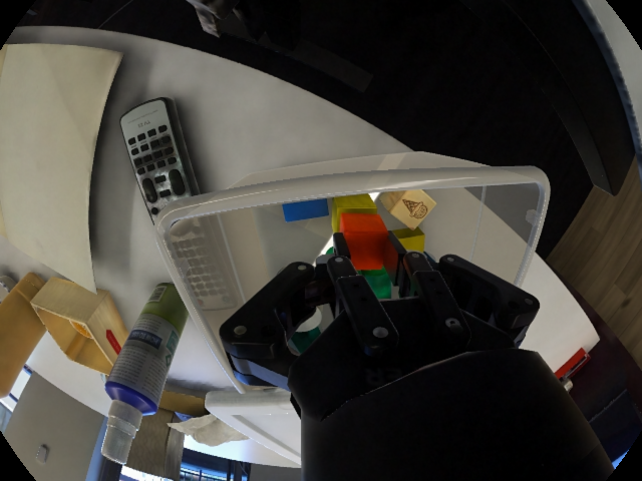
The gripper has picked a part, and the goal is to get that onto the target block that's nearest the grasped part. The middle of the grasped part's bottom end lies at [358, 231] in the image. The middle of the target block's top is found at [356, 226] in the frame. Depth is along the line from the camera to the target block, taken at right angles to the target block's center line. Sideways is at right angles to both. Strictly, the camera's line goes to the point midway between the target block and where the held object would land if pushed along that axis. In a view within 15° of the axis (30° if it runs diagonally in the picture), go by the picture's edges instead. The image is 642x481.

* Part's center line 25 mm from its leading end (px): [365, 249]
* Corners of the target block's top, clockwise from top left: [337, 208], [378, 207], [374, 242], [335, 243]
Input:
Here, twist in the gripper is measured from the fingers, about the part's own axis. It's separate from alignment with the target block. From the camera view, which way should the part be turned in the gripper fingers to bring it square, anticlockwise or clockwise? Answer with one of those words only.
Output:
anticlockwise
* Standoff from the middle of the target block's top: 4 mm
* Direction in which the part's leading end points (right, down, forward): [-0.06, -0.52, 0.85]
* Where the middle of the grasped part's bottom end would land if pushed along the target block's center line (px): [357, 228]
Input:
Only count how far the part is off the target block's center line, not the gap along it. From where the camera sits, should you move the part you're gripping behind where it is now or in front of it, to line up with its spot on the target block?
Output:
In front
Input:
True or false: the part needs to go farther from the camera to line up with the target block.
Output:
False
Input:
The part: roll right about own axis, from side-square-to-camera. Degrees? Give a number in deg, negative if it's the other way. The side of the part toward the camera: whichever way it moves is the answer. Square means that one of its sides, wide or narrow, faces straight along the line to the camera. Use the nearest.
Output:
24
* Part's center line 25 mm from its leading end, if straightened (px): [365, 249]
